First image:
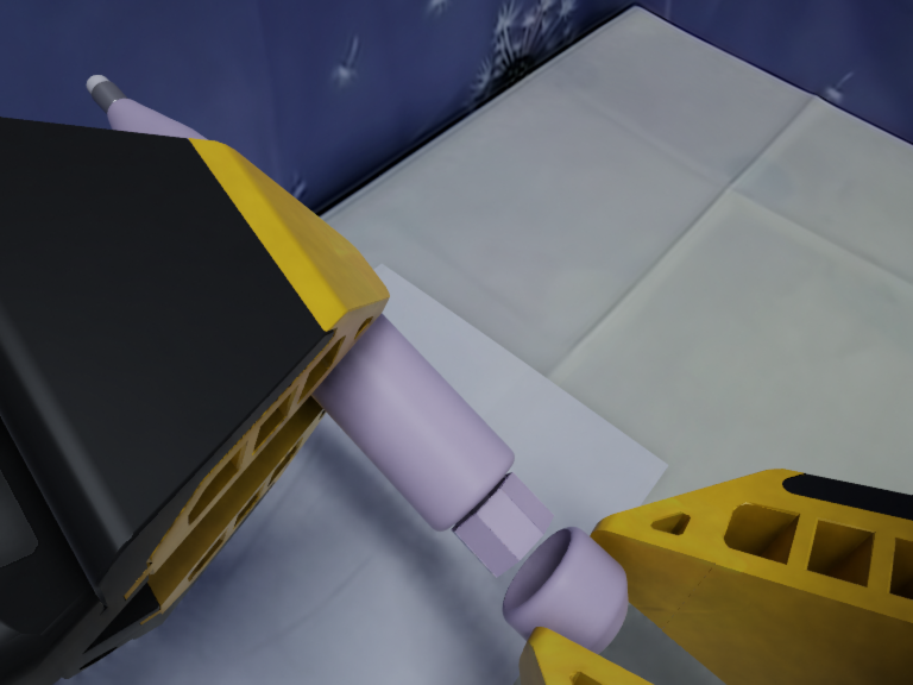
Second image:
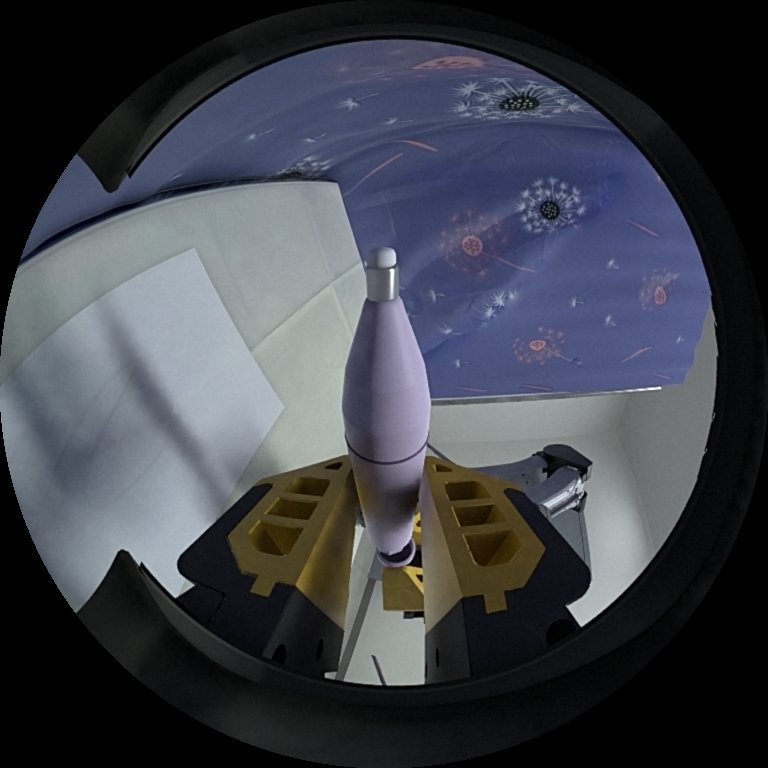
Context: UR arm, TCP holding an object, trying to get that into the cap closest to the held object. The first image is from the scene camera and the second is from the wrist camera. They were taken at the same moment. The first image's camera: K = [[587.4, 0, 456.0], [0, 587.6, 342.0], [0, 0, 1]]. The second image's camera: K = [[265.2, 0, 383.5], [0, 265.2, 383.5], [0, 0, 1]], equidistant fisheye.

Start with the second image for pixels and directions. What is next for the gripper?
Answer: Swing the object's rear end 5° toward the bottom of the picture, pivoting on its leading end. Shift the object 3 mm to the right and 3 mm toward the bottom of the picture. Then push it straight in.
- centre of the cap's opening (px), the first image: x=537, y=568
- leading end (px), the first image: x=522, y=545
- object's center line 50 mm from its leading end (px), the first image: x=348, y=357
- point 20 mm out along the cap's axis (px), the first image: x=457, y=493
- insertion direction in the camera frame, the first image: [0.74, 0.67, -0.07]
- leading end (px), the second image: x=390, y=540
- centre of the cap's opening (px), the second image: x=395, y=547
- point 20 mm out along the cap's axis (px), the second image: x=395, y=538
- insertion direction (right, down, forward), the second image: [0.03, 0.73, 0.68]
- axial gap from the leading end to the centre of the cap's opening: 4 mm
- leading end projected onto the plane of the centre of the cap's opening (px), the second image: x=390, y=541
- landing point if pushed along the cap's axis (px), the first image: x=537, y=558
